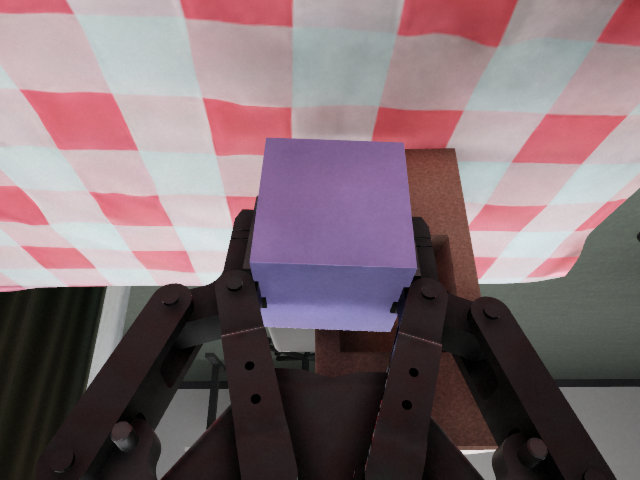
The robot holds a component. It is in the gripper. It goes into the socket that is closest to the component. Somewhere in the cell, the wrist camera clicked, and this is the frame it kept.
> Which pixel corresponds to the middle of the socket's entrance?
[397, 290]
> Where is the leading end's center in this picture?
[327, 271]
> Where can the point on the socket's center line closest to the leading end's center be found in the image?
[403, 277]
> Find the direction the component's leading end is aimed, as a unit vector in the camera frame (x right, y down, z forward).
[-0.03, 0.55, 0.84]
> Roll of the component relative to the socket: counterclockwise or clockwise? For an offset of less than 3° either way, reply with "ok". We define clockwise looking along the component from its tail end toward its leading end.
ok
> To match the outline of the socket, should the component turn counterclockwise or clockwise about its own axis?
counterclockwise
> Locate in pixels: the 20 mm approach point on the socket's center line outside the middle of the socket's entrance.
[405, 272]
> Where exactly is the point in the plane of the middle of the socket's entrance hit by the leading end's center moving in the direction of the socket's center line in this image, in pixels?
[326, 284]
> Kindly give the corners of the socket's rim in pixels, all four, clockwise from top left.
[336, 234], [448, 234], [466, 352], [339, 352]
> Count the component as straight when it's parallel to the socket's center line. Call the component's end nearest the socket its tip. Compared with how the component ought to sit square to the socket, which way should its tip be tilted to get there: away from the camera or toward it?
Away from the camera
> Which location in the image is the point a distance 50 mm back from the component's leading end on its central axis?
[334, 198]
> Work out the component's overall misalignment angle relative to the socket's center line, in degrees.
6.3°
